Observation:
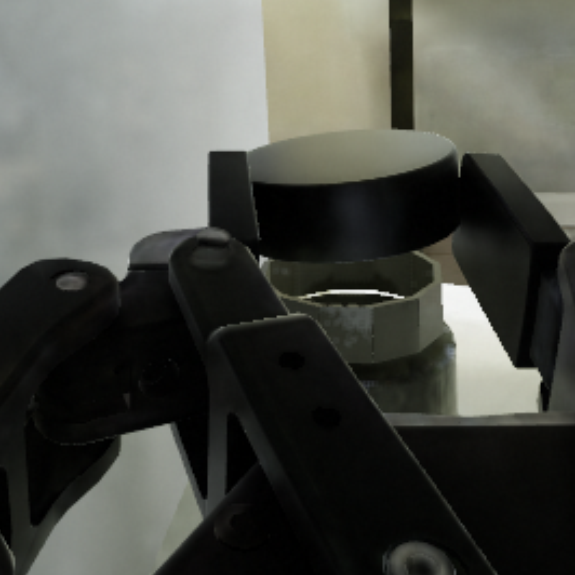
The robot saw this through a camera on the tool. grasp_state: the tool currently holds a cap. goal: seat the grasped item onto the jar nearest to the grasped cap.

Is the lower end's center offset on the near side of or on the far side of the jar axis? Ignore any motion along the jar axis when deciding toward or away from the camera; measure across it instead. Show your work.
Lower end at [346, 225], jar at [348, 271]
Gap along the axis ≈ 13.2 mm
Pushed straight on, it lands at [349, 289]
Its miss has a component of 18.3 px to the near side
Scale that way ≈ 1.85 px/mm
Offset = 18.3 / 1.85 = 9.9 mm
Final answer: near side

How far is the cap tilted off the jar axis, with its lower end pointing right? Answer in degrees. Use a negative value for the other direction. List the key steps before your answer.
Lower end at [346, 225]
10 mm back along its center line: [341, 175]
If it were straight, that would be at [345, 175]
The difference has a component of 3.9 px left
At about 5.19 px/mm, that's 3.9 / 5.19 = 0.8 mm
Its rear end leans asin(0.8 / 10) = 5° that way, so its lower end points right
Final answer: +5

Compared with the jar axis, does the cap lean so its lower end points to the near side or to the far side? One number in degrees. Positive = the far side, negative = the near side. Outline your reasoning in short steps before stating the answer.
If it were straight, the cap would be seen about 72° from end-on
It's seen about 72° from end-on
Its rear end leans 72 - 72 = 0°
Final answer: 0
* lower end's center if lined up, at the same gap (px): [346, 209]
